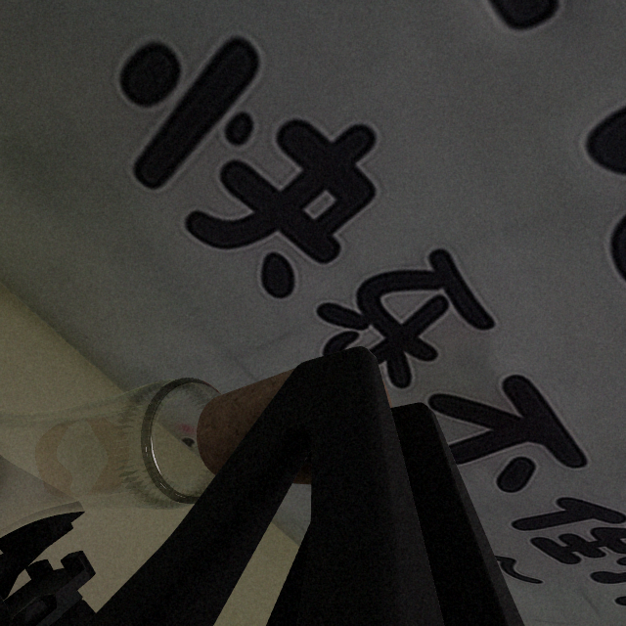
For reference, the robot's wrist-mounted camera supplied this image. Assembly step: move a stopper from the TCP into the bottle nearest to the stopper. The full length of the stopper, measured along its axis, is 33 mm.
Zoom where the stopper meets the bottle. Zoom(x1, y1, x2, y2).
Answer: zoom(40, 320, 250, 530)
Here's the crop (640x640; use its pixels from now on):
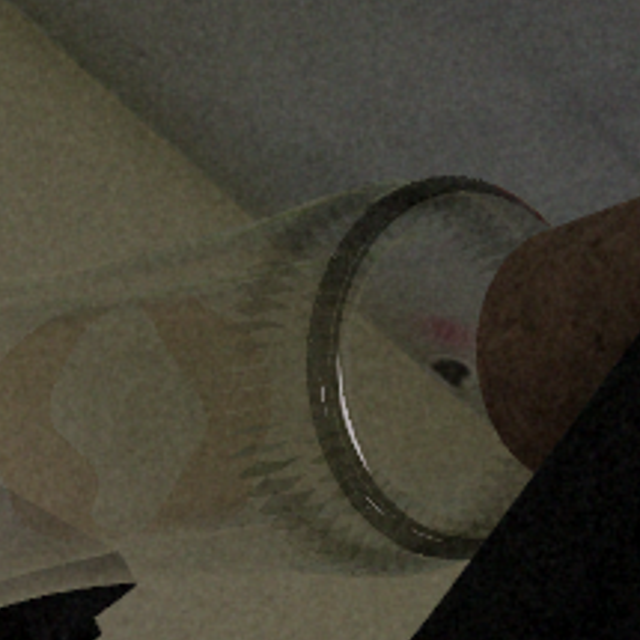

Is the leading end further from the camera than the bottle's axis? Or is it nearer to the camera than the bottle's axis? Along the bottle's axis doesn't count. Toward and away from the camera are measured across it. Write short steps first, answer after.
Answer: Leading end at (565, 355), bottle at (479, 359)
Gap along the axis ≈ 13.1 mm
Pushed straight in, it lands at (440, 374)
Its miss has a component of 40.7 px nearer to the camera
Scale that way ≈ 10.95 px/mm
Offset = 40.7 / 10.95 = 3.7 mm
So: Nearer

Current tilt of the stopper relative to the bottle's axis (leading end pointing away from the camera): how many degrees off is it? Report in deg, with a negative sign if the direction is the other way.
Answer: 0

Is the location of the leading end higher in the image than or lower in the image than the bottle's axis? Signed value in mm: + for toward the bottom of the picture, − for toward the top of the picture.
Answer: 0.7
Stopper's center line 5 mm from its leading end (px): (618, 347)
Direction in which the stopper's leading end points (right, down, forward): [-0.78, 0.24, 0.58]
